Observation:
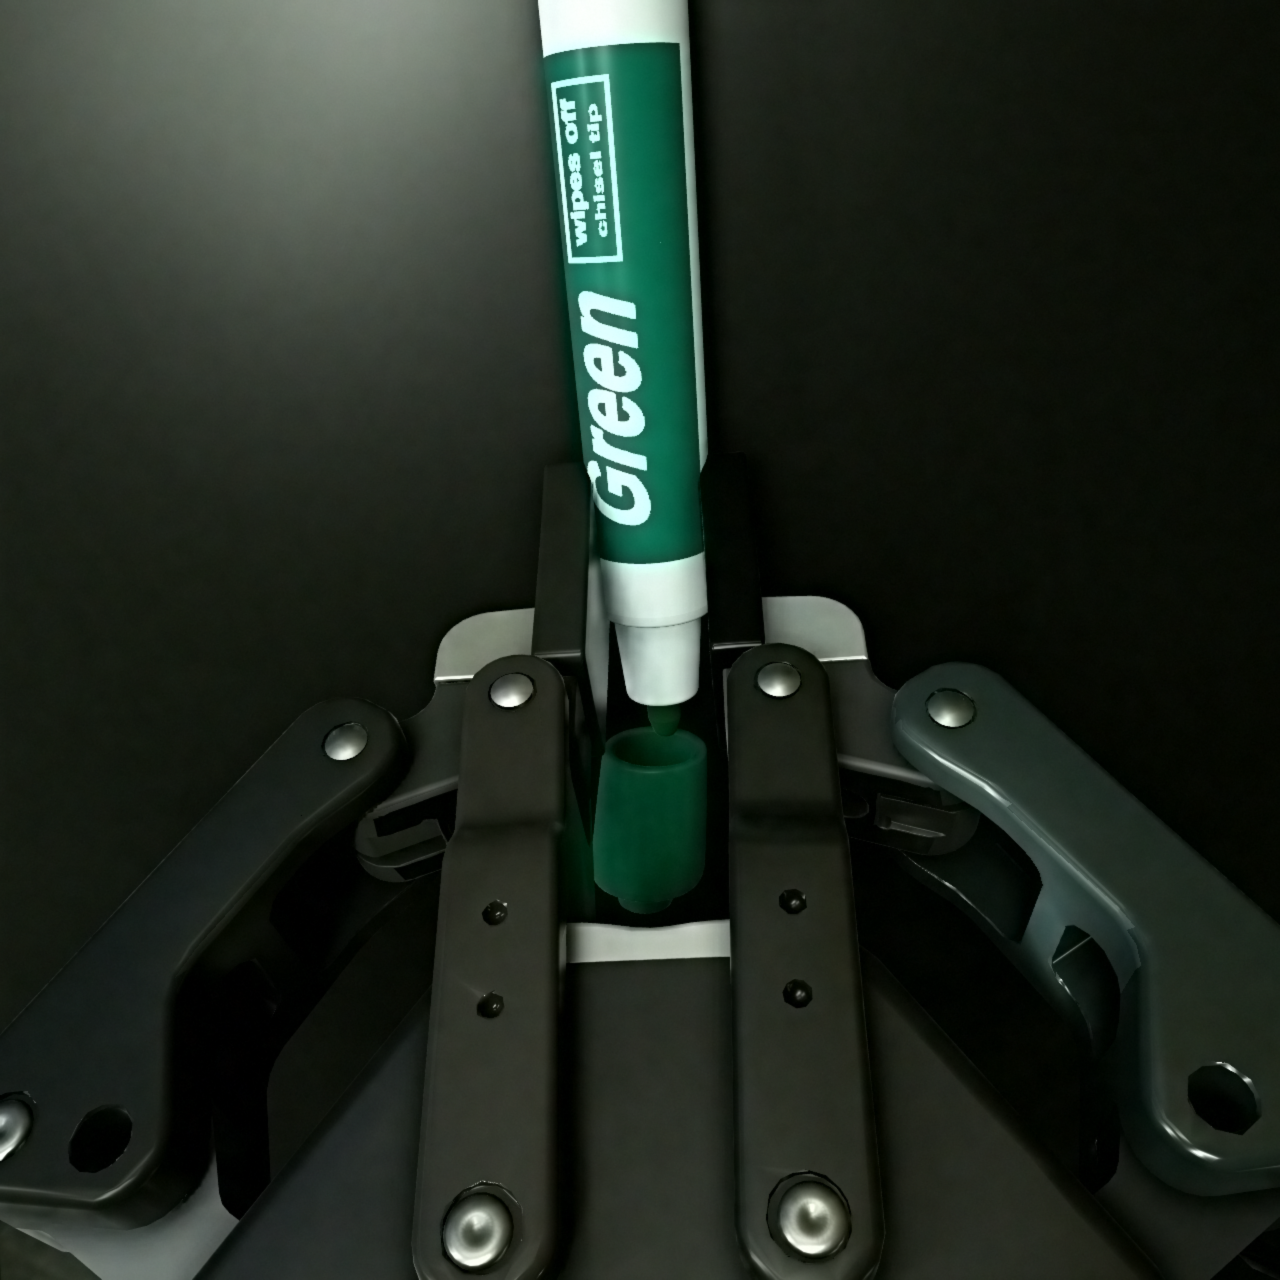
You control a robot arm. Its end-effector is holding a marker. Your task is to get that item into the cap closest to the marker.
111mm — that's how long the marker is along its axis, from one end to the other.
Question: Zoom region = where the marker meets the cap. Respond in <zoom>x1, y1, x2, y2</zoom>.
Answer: <zoom>520, 450, 920, 850</zoom>
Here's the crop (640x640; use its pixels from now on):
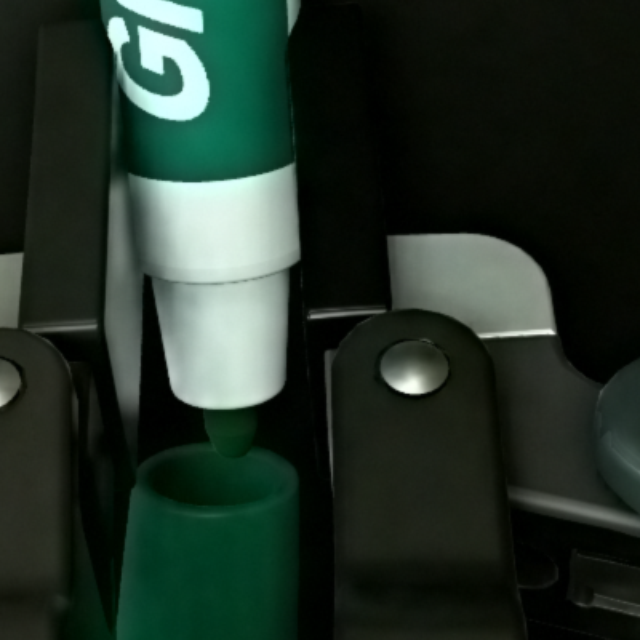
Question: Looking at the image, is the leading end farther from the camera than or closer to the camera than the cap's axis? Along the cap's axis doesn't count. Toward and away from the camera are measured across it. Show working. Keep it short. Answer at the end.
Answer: Leading end at (233, 452), cap at (215, 476)
Gap along the axis ≈ 1.7 mm
Pushed straight in, it lands at (233, 468)
Its miss has a component of 7.9 px farther from the camera
Scale that way ≈ 4.56 px/mm
Offset = 7.9 / 4.56 = 1.7 mm
Final answer: farther
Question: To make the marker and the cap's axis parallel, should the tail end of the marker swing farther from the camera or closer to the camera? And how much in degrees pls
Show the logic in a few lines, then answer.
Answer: Leading end at (233, 452)
30 mm back along its center line: (211, 158)
If it were straight, that would be at (234, 156)
The difference has a component of 1.6 px closer to the camera
At about 3.05 px/mm, that's 1.6 / 3.05 = 0.5 mm
Its tail end leans asin(0.5 / 30) = 1° that way, so its leading end points farther from the camera
Final answer: farther, 1°
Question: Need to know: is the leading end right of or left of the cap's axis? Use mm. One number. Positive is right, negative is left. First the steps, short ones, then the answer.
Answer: Leading end at (233, 452), cap at (215, 476)
Gap along the axis ≈ 1.7 mm
Pushed straight in, it lands at (233, 468)
Its miss has a component of 17.8 px right
Scale that way ≈ 10.25 px/mm
Offset = 17.8 / 10.25 = 1.7 mm
Final answer: 1.7
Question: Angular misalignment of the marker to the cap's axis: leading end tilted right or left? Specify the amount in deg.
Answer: right, 4°
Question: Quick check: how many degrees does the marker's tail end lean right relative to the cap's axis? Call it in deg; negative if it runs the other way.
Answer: -4
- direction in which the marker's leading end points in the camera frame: [0.07, 0.93, 0.37]
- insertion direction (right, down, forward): [0.01, 0.93, 0.36]
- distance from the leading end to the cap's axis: 2.4 mm
